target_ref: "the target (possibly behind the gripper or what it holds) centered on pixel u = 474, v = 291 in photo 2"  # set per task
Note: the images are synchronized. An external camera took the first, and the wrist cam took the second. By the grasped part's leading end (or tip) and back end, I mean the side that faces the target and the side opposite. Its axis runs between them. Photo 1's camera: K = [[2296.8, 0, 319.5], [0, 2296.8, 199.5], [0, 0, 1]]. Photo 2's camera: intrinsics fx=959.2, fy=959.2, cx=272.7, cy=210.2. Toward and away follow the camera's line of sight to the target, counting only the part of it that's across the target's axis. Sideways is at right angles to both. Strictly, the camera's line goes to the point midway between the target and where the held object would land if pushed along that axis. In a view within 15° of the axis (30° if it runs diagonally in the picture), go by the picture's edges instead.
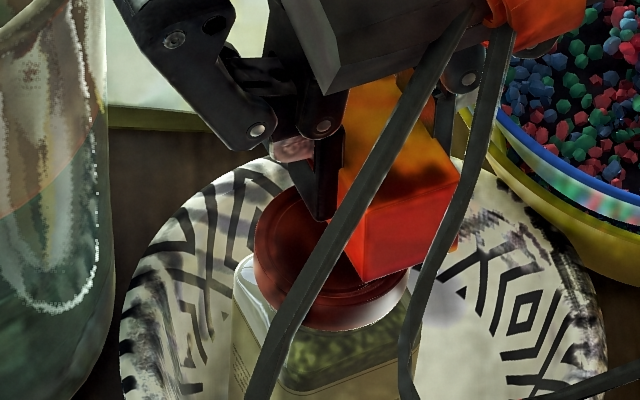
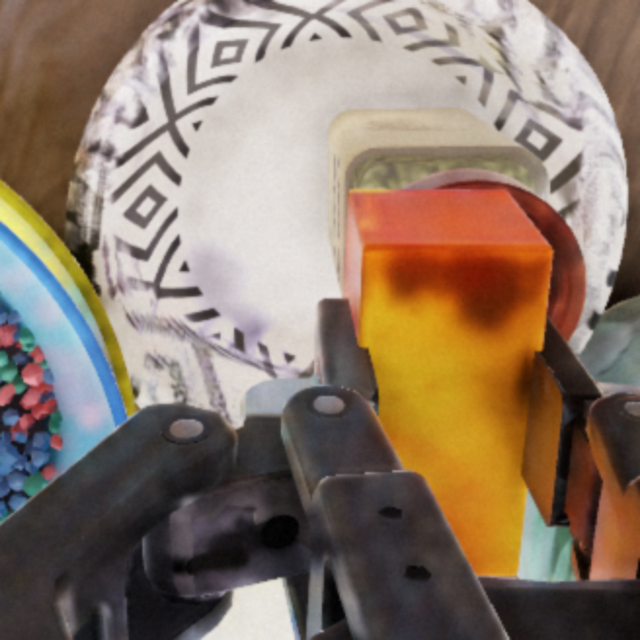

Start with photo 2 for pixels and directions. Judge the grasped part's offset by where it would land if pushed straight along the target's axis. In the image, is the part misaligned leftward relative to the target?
Yes

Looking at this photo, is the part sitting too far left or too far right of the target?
It's sitting too far left.

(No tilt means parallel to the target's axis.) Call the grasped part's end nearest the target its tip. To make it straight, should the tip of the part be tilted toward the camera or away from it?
The tip should be tilted 5° away from the camera.

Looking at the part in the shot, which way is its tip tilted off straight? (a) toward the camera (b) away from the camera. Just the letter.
a

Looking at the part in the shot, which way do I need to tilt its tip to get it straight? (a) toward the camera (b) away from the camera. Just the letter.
b
